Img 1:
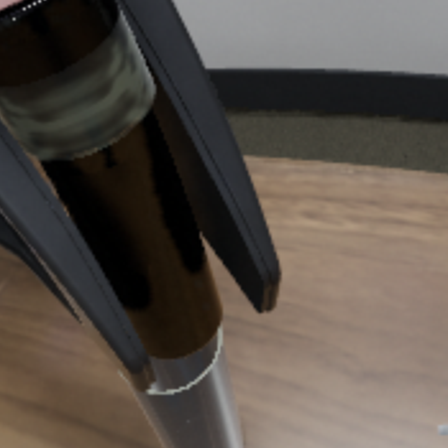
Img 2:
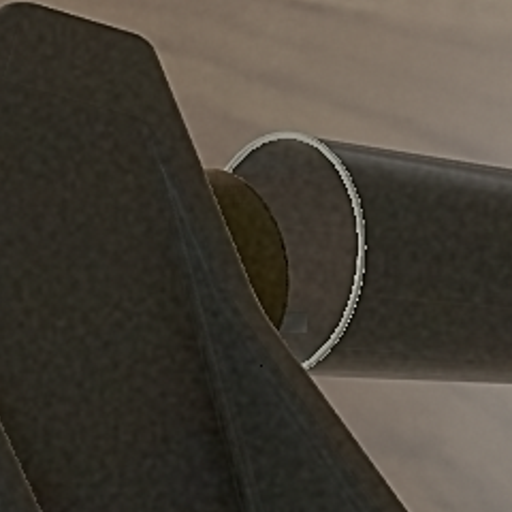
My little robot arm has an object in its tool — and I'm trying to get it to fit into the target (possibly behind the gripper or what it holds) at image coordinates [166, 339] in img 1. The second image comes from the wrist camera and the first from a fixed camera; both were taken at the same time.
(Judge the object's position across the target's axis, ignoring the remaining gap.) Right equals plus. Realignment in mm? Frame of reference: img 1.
-2.8 mm
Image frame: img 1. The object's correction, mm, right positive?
-2.8 mm
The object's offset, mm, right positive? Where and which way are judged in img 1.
2.8 mm
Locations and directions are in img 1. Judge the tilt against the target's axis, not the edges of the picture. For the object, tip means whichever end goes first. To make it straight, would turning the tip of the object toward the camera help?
No
